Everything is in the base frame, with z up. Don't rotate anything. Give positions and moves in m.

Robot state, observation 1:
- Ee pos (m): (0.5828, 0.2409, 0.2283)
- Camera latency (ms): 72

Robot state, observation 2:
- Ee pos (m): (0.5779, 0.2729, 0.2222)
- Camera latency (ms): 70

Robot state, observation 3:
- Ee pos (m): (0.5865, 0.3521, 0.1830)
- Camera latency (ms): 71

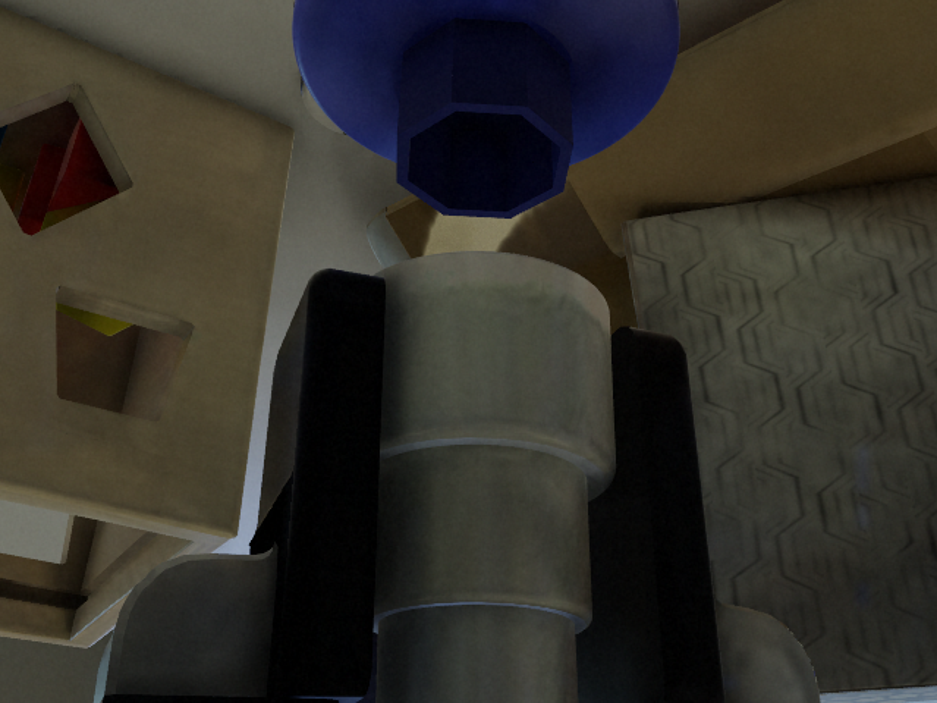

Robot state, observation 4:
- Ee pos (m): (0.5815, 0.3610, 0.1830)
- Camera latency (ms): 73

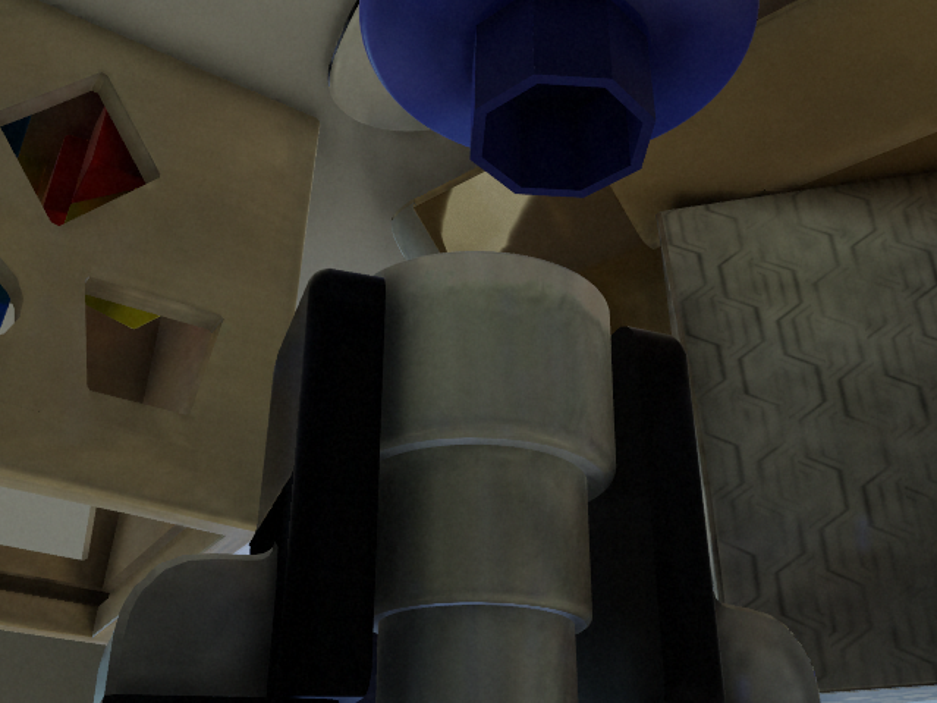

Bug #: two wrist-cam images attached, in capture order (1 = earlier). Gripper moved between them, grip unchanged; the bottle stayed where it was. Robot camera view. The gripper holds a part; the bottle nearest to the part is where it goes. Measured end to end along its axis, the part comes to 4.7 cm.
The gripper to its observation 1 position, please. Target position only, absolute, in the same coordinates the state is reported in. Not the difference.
(0.5828, 0.2409, 0.2283)

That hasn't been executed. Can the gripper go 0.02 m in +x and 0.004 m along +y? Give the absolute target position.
(0.6015, 0.3650, 0.1830)
